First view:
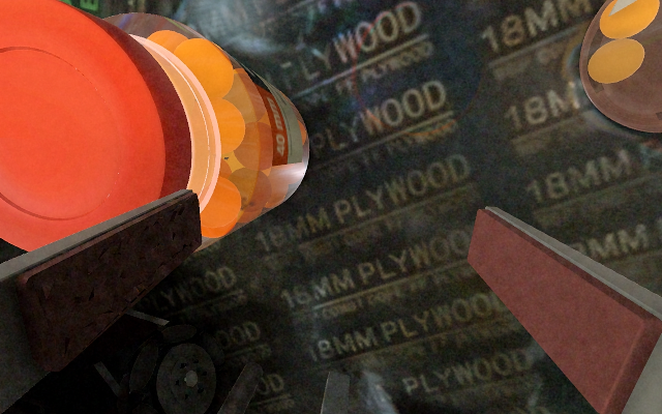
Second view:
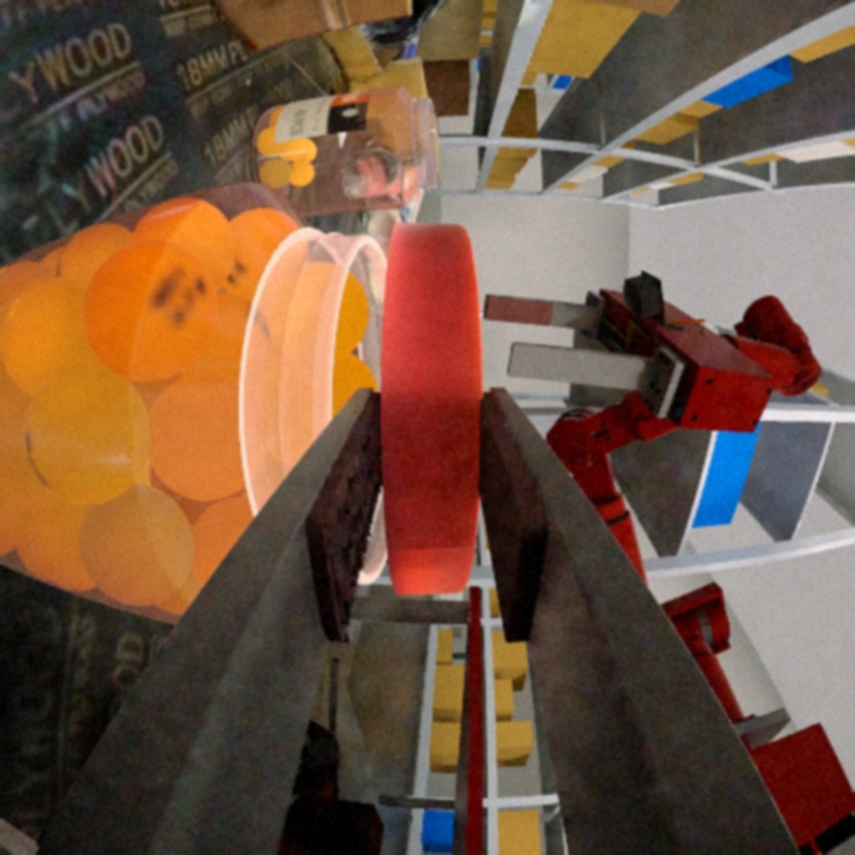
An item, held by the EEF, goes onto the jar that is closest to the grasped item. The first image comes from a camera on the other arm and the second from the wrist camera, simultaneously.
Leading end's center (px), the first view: (80, 139)
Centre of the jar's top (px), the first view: (96, 142)
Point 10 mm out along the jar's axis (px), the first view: (79, 142)
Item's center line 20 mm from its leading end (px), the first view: (41, 139)
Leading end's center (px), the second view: (400, 408)
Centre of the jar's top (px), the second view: (379, 409)
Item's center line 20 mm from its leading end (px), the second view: (457, 408)
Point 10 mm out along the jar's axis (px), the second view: (407, 409)
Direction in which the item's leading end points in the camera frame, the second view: [-1.00, 0.00, 0.00]
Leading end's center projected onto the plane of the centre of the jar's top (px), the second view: (378, 408)
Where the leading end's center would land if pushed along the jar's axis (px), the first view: (93, 140)

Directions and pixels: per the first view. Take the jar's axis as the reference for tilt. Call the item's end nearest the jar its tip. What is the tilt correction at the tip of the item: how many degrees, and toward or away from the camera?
3.7° toward the camera

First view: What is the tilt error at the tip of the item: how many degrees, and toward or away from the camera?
3.7° away from the camera

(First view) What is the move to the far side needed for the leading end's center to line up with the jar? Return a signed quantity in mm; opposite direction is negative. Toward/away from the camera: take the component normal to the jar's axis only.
-1.8

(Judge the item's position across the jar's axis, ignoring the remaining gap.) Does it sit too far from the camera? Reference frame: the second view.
No.

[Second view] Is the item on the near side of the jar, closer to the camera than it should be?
Yes
